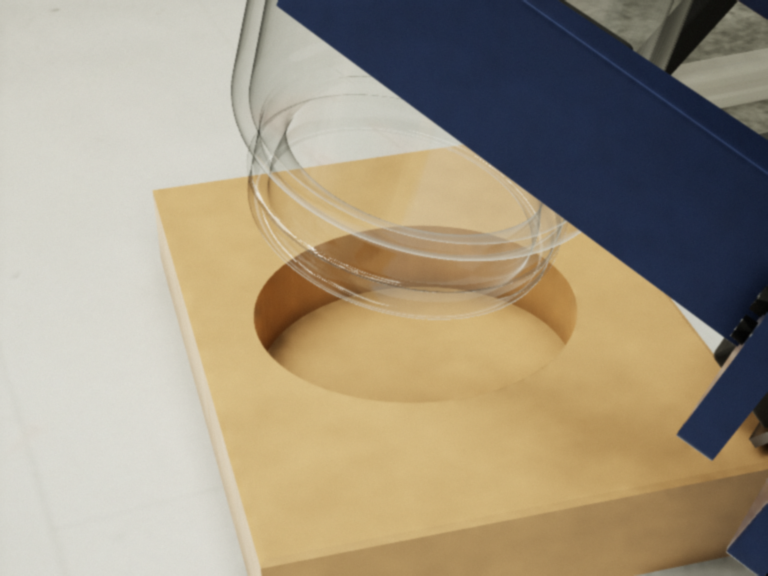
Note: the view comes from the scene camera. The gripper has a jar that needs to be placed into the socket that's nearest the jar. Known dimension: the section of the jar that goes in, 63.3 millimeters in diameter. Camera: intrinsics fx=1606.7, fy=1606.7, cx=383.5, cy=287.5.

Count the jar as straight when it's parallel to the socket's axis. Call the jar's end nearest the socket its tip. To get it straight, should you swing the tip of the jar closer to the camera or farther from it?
closer
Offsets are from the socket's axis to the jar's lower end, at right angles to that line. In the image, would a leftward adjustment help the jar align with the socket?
No
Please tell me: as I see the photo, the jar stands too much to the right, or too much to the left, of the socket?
Too much to the left
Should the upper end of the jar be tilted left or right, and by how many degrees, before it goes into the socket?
Left, 15 degrees
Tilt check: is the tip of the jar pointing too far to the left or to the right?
left
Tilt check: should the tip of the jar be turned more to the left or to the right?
right
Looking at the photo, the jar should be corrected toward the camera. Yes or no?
Yes
